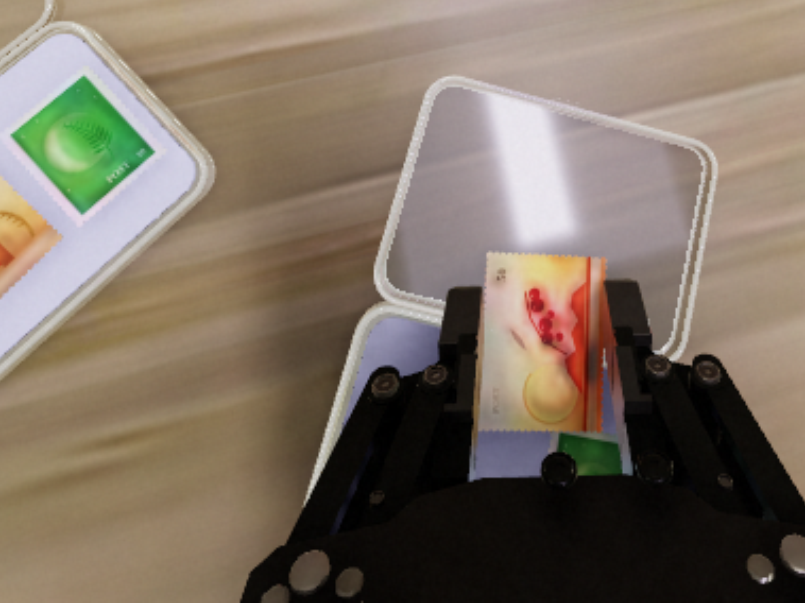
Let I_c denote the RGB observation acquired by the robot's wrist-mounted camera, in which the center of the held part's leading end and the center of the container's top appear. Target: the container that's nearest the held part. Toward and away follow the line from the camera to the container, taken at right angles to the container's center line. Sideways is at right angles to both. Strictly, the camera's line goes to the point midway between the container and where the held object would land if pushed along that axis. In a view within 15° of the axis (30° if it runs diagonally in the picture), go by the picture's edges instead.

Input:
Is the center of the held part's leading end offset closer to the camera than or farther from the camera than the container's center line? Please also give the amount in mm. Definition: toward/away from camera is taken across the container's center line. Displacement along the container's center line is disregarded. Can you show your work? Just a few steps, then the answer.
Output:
Leading end at (543, 339), container at (525, 336)
Gap along the axis ≈ 2.4 mm
Pushed straight on, it lands at (541, 337)
Its miss has a component of 8.6 px farther from the camera
Scale that way ≈ 4.22 px/mm
Offset = 8.6 / 4.22 = 2.0 mm
So: Farther, 2.0 mm

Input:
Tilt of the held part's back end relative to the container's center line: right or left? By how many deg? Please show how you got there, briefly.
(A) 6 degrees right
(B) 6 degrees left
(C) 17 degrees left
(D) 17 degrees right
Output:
Leading end at (543, 339)
10 mm back along its center line: (544, 351)
If it were straight, that would be at (548, 351)
The difference has a component of 4.3 px left
At about 4.42 px/mm, that's 4.3 / 4.42 = 1.0 mm
Its back end leans asin(1.0 / 10) = 6° that way, so its leading end points right
So: B

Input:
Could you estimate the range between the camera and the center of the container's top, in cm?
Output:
19.3 cm

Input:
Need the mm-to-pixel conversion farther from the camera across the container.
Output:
4.2
